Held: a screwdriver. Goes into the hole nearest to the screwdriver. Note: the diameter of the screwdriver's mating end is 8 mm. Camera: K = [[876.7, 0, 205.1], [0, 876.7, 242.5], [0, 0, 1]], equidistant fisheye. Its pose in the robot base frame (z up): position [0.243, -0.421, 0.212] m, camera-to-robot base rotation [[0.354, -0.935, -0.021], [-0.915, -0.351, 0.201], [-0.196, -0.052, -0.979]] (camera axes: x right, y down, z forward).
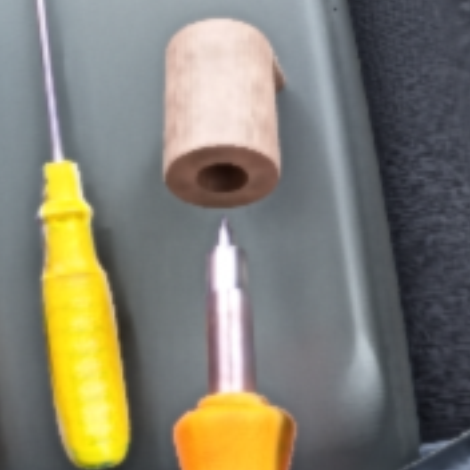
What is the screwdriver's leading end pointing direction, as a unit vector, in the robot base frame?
[0.80, 0.43, -0.41]

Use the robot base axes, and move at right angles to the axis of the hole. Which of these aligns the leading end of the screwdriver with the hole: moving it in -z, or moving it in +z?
+z

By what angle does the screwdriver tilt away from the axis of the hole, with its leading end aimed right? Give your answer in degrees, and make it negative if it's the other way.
-1

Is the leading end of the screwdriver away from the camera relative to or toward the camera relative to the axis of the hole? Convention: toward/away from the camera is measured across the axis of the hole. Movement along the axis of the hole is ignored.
Away

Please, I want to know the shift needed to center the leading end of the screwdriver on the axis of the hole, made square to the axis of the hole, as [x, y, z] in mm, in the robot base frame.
[1.7, 0.3, 3.4]

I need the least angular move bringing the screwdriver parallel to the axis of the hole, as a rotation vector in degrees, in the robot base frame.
[-1, 1, -1]
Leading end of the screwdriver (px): (224, 215)
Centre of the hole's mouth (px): (222, 178)
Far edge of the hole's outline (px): (222, 192)
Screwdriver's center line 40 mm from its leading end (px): (235, 432)
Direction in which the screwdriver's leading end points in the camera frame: [-0.03, -0.88, 0.48]
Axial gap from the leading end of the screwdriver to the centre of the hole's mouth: 5.5 mm
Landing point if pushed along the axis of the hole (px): (223, 189)
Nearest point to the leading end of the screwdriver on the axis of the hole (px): (222, 204)
